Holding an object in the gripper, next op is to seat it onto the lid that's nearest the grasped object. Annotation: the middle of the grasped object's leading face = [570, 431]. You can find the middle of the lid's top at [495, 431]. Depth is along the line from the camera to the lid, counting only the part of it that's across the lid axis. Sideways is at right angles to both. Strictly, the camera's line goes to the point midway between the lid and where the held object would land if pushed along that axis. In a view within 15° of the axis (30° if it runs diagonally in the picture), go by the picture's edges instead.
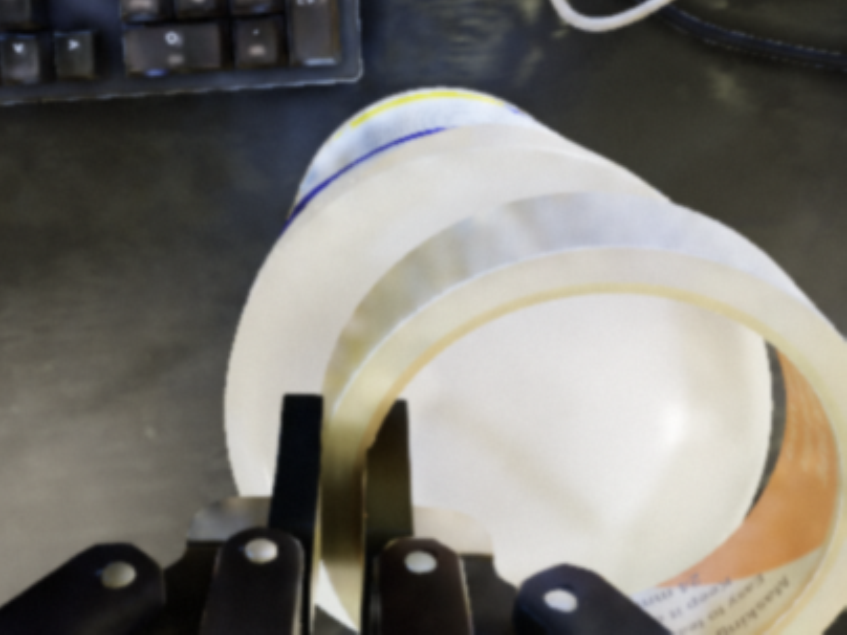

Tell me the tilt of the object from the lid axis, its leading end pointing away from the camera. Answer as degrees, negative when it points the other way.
-11
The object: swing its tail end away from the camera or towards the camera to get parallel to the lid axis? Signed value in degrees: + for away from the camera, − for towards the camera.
-11
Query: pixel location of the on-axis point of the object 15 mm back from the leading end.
[585, 477]
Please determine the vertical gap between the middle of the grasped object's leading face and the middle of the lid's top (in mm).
9.8
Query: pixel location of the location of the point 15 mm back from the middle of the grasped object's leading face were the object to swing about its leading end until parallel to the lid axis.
[584, 461]
